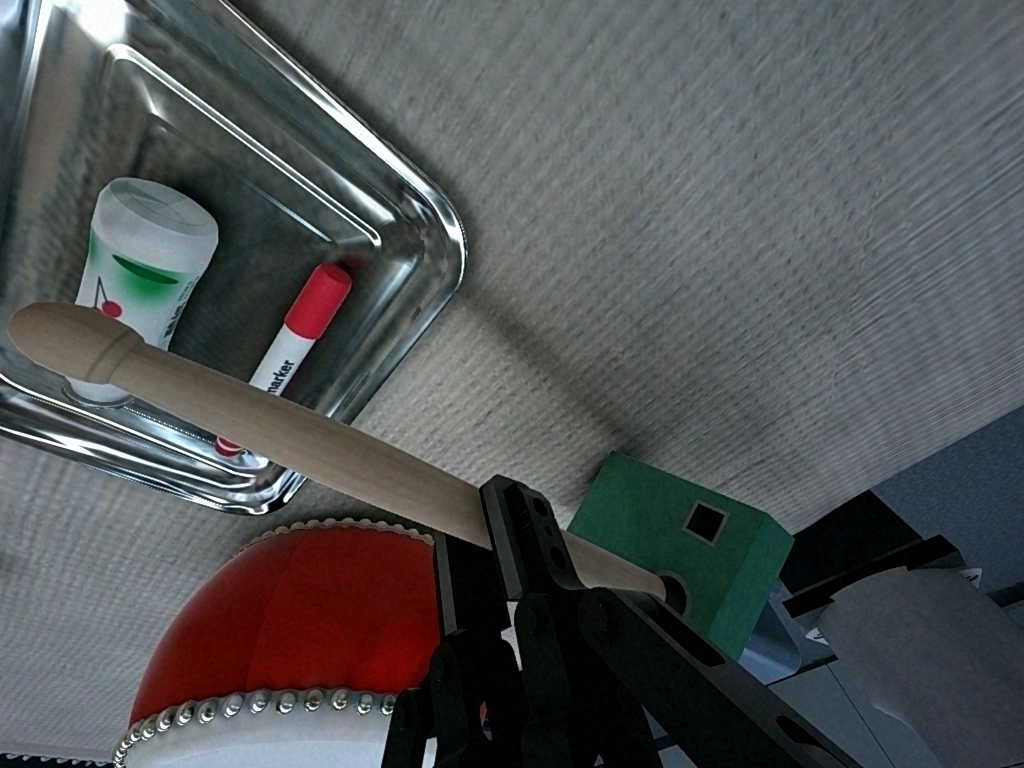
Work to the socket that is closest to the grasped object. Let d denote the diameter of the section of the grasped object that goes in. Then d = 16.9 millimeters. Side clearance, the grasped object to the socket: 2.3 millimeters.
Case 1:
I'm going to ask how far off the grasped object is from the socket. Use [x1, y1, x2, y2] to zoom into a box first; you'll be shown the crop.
[550, 530, 710, 690]
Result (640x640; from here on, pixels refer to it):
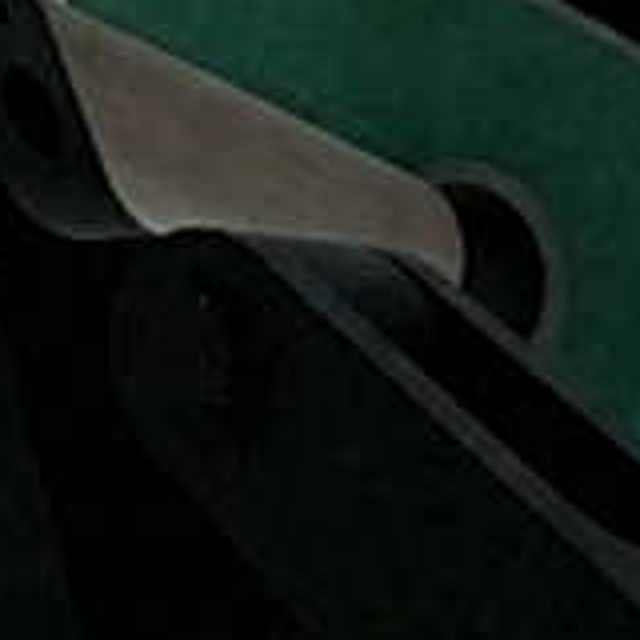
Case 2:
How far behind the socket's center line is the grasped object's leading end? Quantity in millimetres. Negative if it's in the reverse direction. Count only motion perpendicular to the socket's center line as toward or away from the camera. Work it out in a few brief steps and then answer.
Leading end at (406, 249), socket at (462, 272)
Gap along the axis ≈ 7.3 mm
Pushed straight in, it lands at (437, 266)
Its miss has a component of 25.9 px away from the viewer
Scale that way ≈ 7.7 px/mm
Offset = 25.9 / 7.7 = 3.4 mm
Answer: +3.4
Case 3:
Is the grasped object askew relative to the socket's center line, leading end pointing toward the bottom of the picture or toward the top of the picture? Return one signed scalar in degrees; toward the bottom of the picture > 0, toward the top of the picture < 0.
-3
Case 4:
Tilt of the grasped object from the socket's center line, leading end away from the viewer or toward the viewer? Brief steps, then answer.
If it were straight, the grasped object would be seen about 33° from end-on
It's seen about 28° from end-on
Its rear end leans 33 - 28 = 5° toward the viewer, so its leading end points away from the viewer
Answer: away
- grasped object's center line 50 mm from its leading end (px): (182, 152)
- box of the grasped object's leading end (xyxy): [347, 179, 468, 323]
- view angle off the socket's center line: 31 degrees
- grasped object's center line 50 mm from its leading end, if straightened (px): (162, 115)
